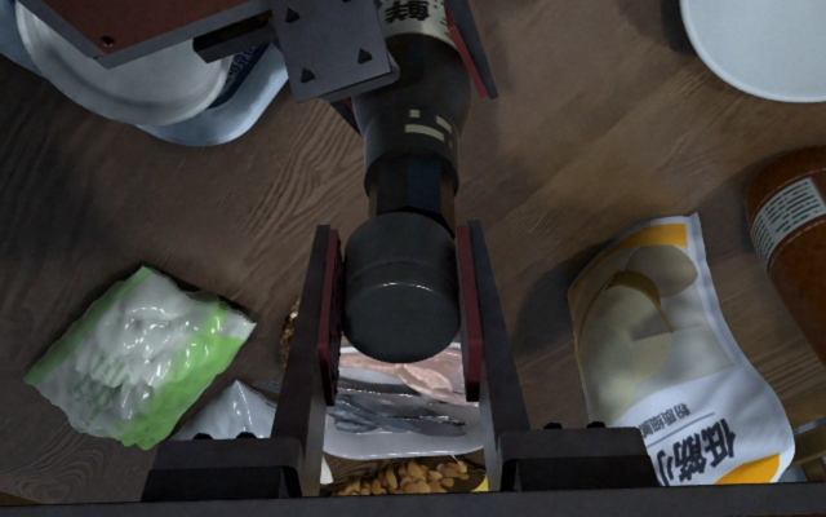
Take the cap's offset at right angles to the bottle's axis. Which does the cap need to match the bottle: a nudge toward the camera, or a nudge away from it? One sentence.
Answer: It needs a nudge away from the camera.

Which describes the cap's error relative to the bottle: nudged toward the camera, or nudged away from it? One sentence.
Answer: It's nudged toward the camera.

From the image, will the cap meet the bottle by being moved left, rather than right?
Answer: No

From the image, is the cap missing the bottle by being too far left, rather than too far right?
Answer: Yes

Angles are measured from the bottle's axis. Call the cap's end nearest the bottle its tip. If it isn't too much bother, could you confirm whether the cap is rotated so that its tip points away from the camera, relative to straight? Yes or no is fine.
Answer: Yes
